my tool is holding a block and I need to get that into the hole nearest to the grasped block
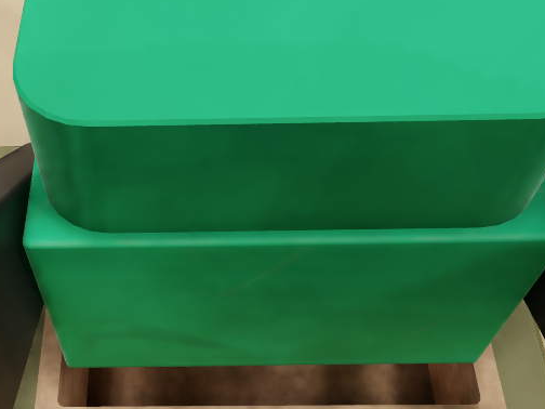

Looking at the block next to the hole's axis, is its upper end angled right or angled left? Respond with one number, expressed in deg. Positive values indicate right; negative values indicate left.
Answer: +1
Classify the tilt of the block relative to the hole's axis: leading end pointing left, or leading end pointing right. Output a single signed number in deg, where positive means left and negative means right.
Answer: +1
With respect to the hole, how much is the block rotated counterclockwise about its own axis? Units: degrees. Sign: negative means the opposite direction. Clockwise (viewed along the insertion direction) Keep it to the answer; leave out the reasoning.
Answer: +1
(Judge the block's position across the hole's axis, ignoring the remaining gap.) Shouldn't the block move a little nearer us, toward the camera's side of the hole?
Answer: Yes
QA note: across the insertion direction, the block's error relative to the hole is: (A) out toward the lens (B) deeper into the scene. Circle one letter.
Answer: B
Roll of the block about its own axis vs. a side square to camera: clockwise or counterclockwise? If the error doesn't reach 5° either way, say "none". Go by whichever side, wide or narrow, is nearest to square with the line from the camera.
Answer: counterclockwise
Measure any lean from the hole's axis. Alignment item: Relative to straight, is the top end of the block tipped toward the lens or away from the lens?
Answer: The top end is tipped 4° away from the lens.
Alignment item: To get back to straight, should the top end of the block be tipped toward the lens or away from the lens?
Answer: The top end should be tipped 4° toward the lens.
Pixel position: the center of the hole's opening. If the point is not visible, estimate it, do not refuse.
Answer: (260, 296)
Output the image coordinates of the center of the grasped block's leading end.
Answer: (263, 272)
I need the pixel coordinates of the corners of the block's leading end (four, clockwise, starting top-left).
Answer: (81, 195), (433, 189), (479, 363), (65, 368)
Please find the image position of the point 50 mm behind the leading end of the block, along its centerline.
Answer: (291, 68)
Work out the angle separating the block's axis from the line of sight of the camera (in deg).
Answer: 28°
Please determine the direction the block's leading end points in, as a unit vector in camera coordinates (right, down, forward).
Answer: [0.02, 0.65, 0.76]
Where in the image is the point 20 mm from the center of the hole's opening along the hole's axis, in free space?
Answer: (264, 247)
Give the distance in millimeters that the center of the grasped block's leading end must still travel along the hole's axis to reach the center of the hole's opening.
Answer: 9.0 mm
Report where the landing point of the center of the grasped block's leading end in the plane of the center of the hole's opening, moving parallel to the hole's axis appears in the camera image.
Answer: (261, 292)
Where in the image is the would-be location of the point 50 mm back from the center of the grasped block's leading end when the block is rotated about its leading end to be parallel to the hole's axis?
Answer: (279, 91)
